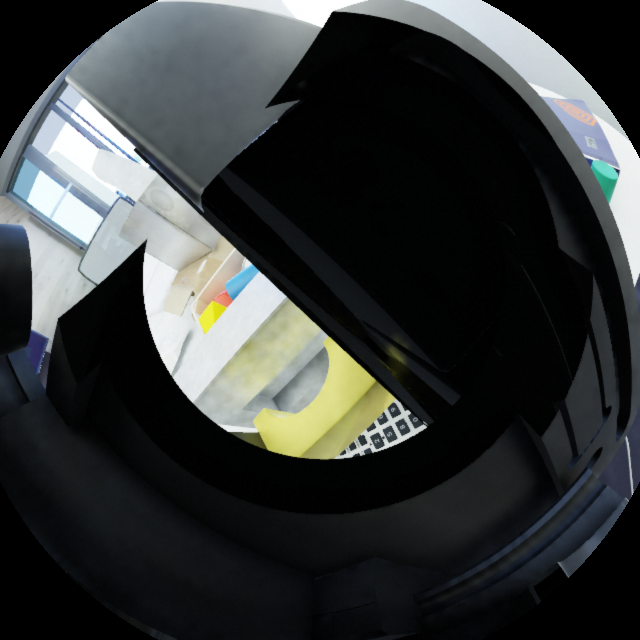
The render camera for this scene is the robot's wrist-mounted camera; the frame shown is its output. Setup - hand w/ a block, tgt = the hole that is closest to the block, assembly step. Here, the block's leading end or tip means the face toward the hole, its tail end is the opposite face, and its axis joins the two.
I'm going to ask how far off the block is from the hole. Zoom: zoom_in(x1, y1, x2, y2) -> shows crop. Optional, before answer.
zoom_in(180, 260, 420, 500)
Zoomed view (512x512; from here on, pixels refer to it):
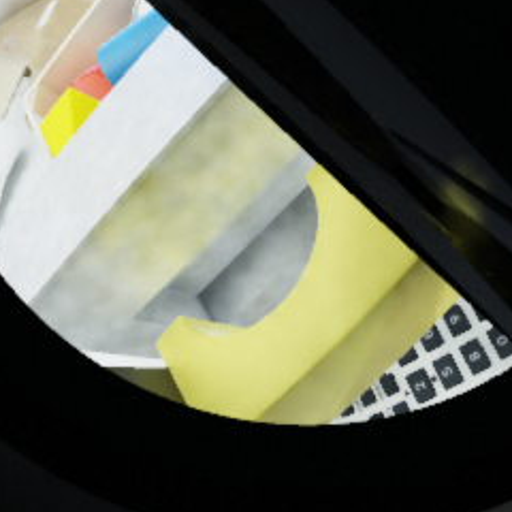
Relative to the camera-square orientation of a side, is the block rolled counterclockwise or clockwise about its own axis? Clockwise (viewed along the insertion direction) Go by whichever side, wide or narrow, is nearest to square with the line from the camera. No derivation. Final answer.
counterclockwise
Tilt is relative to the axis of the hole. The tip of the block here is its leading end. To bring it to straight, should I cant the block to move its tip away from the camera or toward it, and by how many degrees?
Tip toward the camera, 6°
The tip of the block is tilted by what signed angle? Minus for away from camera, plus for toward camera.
-6°
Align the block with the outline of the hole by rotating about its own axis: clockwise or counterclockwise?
clockwise
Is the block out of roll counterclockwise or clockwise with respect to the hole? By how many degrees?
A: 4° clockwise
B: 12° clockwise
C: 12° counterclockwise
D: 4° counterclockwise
D
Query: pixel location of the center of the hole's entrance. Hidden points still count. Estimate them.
(265, 242)
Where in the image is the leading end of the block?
(279, 264)
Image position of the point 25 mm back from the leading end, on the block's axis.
(343, 349)
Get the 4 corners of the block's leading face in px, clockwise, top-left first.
(331, 135), (399, 183), (242, 354), (152, 342)
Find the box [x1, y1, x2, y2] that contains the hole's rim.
[131, 115, 387, 332]
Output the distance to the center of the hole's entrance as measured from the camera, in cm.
11.9 cm
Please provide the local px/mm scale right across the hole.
4.4
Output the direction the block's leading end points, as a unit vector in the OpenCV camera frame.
[-0.51, -0.52, 0.69]
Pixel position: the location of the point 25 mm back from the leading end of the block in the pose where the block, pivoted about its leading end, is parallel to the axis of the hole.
(346, 352)
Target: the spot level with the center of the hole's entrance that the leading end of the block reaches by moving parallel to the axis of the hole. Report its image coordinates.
(264, 243)
